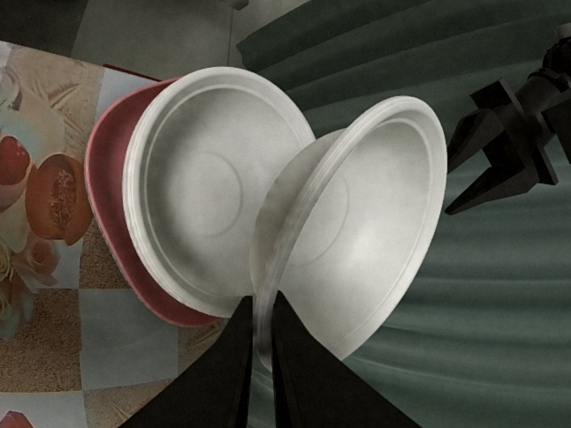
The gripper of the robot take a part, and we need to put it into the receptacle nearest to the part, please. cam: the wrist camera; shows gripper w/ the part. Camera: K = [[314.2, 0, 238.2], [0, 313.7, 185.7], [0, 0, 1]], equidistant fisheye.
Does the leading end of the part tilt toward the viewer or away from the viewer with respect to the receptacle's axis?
away
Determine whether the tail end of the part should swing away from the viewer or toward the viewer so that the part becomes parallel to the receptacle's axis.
away
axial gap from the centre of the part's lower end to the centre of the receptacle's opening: 23 mm
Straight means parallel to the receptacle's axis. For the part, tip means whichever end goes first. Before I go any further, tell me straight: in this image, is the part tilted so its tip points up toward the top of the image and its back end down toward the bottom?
Yes
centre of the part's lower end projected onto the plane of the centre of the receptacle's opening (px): (280, 219)
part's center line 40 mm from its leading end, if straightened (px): (383, 218)
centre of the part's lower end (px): (313, 219)
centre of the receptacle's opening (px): (254, 189)
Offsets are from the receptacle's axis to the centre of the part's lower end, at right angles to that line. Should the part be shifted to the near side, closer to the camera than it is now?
Yes
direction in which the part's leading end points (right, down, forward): [-0.56, -0.31, 0.77]
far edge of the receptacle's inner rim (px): (323, 189)
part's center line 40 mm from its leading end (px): (376, 253)
